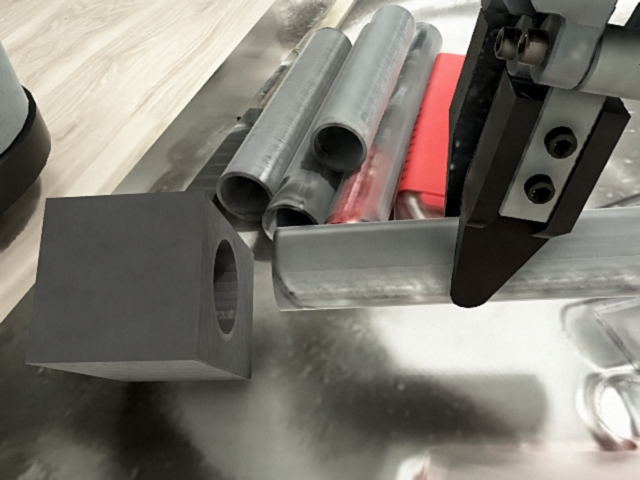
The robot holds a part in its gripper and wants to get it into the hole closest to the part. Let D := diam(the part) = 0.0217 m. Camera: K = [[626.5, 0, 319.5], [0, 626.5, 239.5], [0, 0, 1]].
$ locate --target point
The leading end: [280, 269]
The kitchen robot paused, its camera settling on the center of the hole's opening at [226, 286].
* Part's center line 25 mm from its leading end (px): [376, 264]
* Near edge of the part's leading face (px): [271, 268]
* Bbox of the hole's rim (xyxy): [213, 239, 237, 334]
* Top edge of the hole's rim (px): [225, 239]
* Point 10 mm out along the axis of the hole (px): [262, 285]
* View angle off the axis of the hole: 75 degrees
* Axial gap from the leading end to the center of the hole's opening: 16 mm
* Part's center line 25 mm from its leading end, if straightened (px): [376, 265]
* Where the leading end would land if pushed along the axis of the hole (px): [221, 271]
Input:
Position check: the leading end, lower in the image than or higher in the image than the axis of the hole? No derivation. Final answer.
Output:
Higher
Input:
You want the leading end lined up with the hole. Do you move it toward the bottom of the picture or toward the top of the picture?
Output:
Down
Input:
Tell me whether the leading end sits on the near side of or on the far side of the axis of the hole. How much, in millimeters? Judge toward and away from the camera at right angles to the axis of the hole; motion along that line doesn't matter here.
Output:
5 mm to the near side
